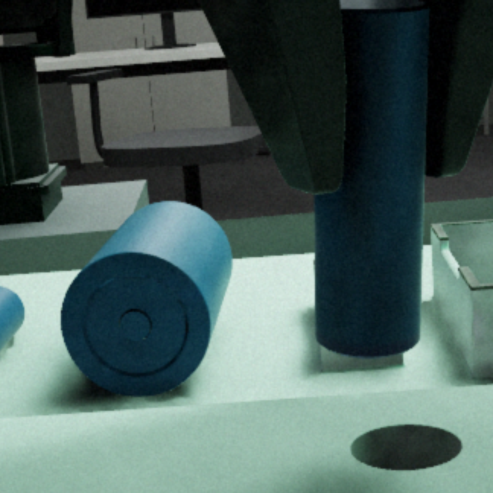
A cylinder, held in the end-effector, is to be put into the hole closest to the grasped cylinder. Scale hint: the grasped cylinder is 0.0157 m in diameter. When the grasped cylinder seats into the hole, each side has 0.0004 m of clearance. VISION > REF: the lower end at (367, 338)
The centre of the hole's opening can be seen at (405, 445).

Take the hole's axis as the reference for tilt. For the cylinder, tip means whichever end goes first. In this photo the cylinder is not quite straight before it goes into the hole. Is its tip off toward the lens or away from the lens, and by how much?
Away from the lens, 5°
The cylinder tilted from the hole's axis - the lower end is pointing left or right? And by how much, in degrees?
left, 4°
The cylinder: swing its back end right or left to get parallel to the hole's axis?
left
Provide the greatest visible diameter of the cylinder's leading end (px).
105 px
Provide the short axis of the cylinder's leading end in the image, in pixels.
41 px
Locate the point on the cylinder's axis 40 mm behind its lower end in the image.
(370, 71)
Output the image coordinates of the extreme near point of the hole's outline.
(407, 469)
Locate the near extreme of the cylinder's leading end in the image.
(367, 360)
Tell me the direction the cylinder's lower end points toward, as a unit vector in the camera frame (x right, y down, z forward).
[0.02, 0.94, 0.34]
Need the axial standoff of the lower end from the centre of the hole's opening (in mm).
17.1 mm
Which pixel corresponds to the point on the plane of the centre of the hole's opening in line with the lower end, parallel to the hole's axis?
(373, 443)
